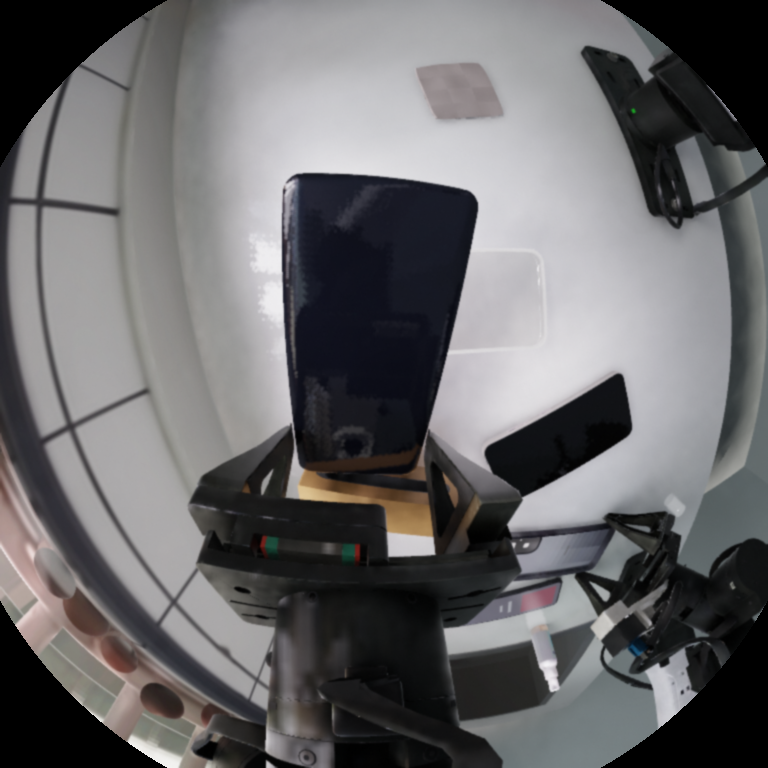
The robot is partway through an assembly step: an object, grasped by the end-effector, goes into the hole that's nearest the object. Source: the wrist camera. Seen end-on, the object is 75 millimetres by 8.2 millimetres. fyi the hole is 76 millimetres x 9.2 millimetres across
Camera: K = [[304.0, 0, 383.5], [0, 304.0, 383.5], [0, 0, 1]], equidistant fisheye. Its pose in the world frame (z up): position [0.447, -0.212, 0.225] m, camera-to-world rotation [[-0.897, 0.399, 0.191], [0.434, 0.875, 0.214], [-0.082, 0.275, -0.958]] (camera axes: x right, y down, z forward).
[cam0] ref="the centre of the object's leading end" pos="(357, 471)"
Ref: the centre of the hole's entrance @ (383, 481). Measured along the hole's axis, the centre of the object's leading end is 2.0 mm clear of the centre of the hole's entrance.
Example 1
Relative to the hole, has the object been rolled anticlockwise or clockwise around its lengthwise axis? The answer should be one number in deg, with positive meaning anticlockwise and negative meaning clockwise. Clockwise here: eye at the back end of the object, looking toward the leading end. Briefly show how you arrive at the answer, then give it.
Across its leading end, its midline runs from (305, 468) to (409, 472)
Matched to the hole, that would run from (307, 461) to (409, 479)
So it's rolled about 10° anticlockwise
=> 10
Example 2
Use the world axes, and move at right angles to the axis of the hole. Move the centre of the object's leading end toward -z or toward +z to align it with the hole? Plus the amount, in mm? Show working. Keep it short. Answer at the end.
Move to the right ≈ 16.8 mm, along [-0.85, 0.52, -0.07]
Move away from the viewer ≈ -5.0 mm, along [-0.06, -0.24, -0.97]
z: 16.8 × -0.07 + -5.0 × -0.97 = 3.7 mm
=> 3.7 mm +z
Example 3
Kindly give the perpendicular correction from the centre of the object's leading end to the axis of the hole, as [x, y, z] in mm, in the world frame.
[-14.0, 9.9, 3.7]
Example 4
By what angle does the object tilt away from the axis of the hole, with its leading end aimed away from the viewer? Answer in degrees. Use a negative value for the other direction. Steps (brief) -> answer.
If it were straight, the object would be seen about 43° from end-on
It's seen about 37° from end-on
Its back end leans 43 - 37 = 6° toward the viewer, so its leading end points away from the viewer
=> 6
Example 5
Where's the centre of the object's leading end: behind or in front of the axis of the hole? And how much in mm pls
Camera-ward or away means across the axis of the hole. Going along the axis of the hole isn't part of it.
5.0 mm behind
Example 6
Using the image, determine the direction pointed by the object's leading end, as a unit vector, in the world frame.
[0.53, 0.78, -0.33]
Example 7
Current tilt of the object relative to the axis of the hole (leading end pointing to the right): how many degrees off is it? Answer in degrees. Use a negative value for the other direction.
-1
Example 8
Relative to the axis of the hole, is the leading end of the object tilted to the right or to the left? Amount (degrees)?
1° left
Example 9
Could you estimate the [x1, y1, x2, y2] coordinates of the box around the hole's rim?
[323, 467, 442, 493]
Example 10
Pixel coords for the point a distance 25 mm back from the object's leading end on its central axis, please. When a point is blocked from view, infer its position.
(359, 445)
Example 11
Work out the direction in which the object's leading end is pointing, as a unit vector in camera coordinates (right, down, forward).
[-0.10, 0.80, 0.59]
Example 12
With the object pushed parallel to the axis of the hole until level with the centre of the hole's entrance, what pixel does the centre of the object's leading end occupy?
(357, 473)
